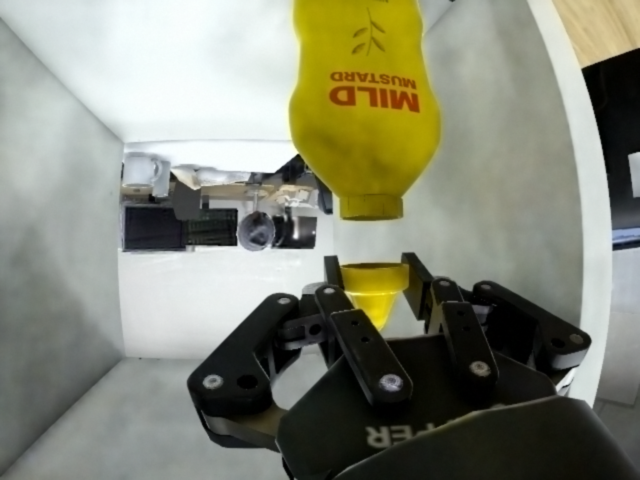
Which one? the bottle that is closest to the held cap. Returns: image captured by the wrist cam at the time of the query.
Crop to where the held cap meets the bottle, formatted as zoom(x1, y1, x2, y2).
zoom(300, 190, 460, 350)
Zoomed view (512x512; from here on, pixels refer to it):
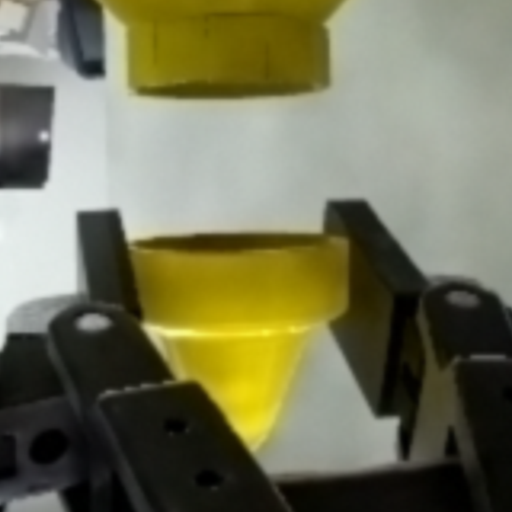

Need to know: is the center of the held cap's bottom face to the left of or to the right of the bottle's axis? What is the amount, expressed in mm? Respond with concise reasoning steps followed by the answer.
Leading end at [231, 241], bottle at [227, 90]
Gap along the axis ≈ 24.0 mm
Pushed straight on, it lands at [228, 94]
Its miss has a component of 0.9 px to the right
Scale that way ≈ 6.19 px/mm
Offset = 0.9 / 6.19 = 0.1 mm
So: 0.1 mm right

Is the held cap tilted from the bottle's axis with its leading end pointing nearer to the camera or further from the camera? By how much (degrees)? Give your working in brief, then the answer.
If it were straight, the held cap would be seen about 93° from end-on
It's seen about 95° from end-on
Its rear end leans 95 - 93 = 2° further from the camera, so its leading end points nearer to the camera
So: 2° nearer
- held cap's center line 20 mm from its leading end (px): [233, 361]
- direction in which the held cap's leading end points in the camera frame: [-0.03, -1.00, 0.00]
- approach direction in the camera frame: [-0.02, -1.00, 0.03]
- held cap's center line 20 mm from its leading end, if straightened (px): [232, 362]
